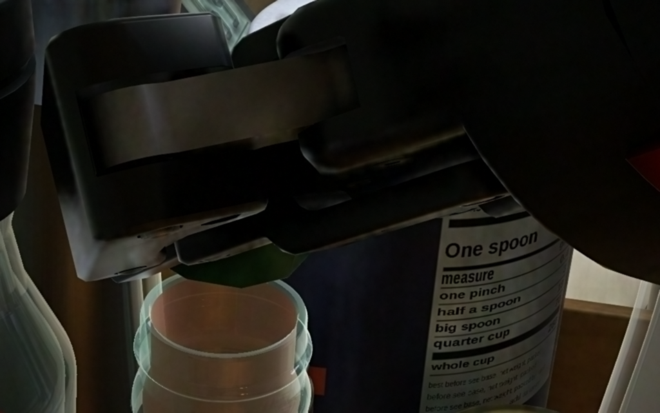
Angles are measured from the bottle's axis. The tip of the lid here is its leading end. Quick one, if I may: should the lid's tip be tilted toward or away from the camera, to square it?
Toward
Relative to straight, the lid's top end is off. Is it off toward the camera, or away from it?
toward
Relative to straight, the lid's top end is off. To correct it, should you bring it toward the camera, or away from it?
away
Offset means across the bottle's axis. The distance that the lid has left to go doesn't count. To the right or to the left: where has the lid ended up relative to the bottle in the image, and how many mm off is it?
To the left, 2 mm
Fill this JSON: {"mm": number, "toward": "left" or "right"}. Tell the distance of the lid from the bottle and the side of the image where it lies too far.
{"mm": 2, "toward": "left"}
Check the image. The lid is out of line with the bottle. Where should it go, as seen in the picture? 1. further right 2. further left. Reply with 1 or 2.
1
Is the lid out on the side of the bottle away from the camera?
Yes
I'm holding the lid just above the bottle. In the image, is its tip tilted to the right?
No
